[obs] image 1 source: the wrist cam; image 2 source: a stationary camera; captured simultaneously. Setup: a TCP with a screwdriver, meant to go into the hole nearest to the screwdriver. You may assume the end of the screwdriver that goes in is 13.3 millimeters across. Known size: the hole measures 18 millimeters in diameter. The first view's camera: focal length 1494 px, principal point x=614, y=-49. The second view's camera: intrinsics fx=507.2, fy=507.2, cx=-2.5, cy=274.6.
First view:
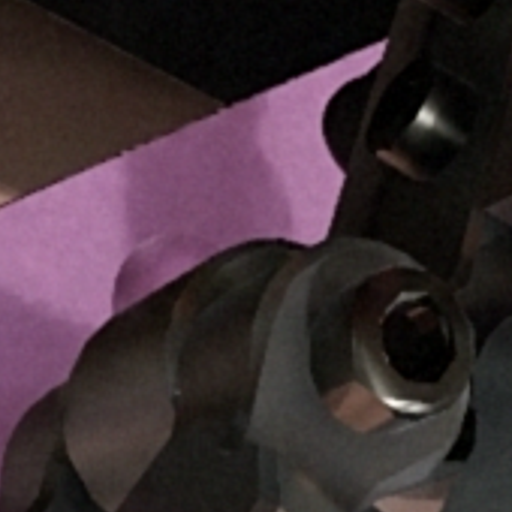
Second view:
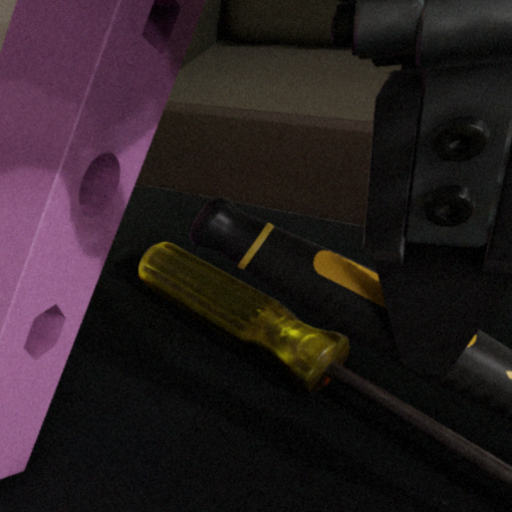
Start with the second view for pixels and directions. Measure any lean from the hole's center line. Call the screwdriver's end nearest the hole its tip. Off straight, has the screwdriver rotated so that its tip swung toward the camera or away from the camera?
Toward the camera
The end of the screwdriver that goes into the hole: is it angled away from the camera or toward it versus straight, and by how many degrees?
Toward the camera, 16°
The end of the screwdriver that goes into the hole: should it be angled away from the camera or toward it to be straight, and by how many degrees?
Away from the camera, 16°
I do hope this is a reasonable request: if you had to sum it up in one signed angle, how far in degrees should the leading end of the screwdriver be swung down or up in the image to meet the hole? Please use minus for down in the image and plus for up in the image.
-12°
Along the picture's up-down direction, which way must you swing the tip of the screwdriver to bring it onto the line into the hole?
Downward
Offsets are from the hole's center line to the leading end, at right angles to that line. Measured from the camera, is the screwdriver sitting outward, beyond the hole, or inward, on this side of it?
Outward
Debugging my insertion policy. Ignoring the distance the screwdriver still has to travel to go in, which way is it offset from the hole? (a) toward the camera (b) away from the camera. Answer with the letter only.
b
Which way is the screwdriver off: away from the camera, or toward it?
away
